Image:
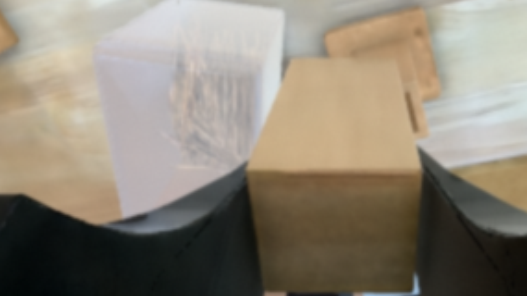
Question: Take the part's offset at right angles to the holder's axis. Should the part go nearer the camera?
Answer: No

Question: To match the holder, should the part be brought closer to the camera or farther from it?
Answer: Farther

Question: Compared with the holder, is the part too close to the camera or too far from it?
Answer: Too close

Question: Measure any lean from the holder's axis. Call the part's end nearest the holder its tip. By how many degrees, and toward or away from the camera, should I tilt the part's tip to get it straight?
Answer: 5 degrees, toward the camera.

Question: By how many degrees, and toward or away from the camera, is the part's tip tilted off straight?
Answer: 5 degrees, away from the camera.

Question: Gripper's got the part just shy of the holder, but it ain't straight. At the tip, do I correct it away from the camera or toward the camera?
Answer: Toward

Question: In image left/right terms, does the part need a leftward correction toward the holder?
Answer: No

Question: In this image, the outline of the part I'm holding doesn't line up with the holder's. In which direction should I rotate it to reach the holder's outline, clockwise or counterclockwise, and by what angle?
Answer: Counterclockwise, 15°.
